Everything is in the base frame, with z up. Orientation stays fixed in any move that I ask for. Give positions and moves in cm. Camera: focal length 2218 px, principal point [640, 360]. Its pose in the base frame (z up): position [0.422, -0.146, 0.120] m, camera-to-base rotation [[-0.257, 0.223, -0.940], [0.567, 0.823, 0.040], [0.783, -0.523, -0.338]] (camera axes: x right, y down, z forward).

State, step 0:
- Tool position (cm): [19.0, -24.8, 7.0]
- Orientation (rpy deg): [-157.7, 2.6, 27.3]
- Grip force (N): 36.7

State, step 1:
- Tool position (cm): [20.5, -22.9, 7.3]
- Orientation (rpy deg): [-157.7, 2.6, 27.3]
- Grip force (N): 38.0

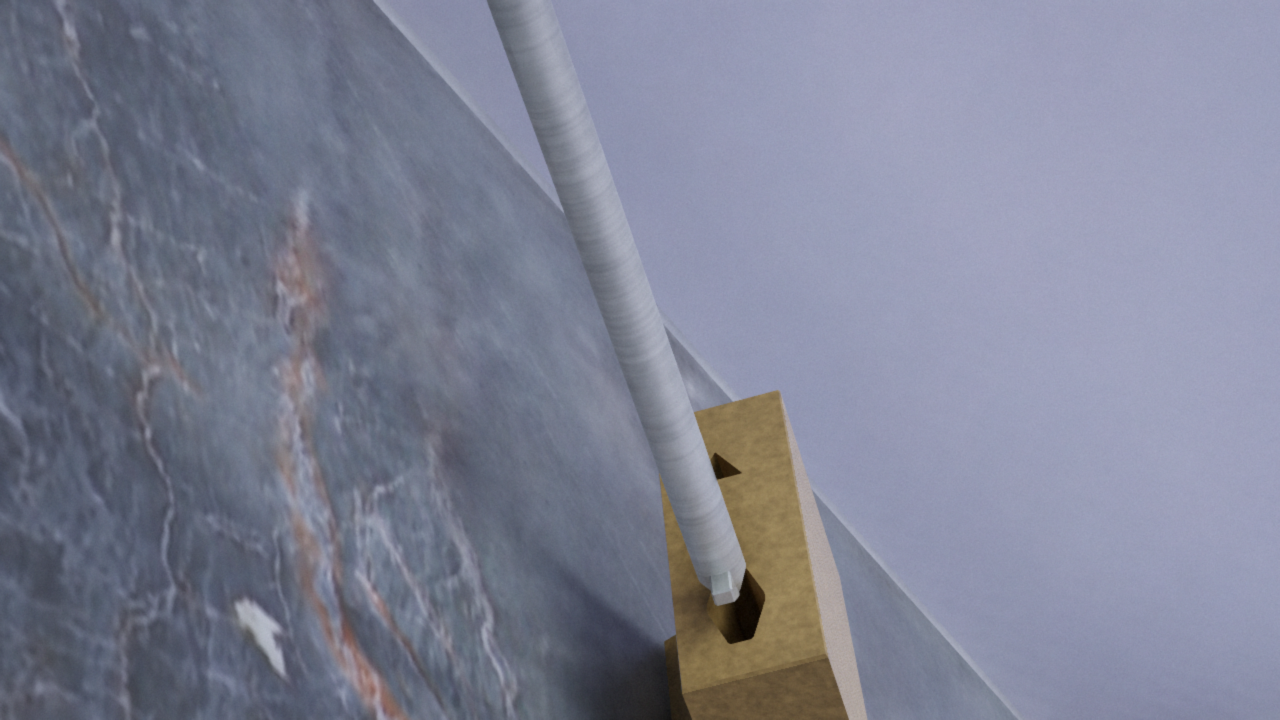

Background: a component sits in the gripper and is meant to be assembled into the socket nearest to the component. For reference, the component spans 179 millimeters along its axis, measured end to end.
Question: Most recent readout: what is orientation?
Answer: [-157.7, 2.6, 27.3]
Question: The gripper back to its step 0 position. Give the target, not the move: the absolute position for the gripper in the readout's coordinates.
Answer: [19.0, -24.8, 7.0]
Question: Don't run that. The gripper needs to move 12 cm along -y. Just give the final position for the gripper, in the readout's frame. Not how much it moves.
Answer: [20.5, -34.9, 7.3]
